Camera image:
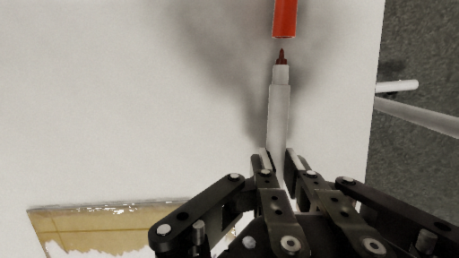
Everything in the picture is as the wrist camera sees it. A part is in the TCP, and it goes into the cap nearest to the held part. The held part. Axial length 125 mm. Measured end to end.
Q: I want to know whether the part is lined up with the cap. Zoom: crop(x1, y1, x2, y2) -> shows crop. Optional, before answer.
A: crop(240, 0, 340, 100)
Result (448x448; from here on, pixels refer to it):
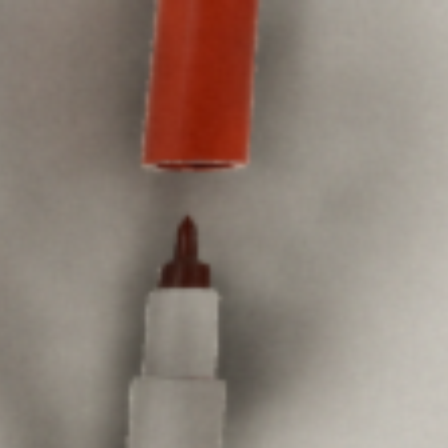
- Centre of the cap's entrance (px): [193, 166]
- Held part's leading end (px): [188, 214]
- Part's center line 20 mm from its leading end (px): [180, 342]
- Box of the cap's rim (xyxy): [154, 162, 233, 170]
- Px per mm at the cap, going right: 6.6
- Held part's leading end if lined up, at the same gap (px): [189, 214]
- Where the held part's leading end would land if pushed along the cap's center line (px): [191, 166]

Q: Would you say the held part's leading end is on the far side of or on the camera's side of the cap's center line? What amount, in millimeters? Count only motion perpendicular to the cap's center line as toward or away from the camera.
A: Hard to tell from this view: somewhere between 4.0 mm to the camera's side and 21.0 mm to the far side. A closer look or another angle would help.

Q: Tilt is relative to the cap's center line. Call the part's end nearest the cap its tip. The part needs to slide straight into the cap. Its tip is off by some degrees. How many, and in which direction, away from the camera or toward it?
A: 8.3 degrees, away from the camera.

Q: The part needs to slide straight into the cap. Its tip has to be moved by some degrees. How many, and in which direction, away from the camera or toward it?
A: 8.3 degrees, toward the camera.
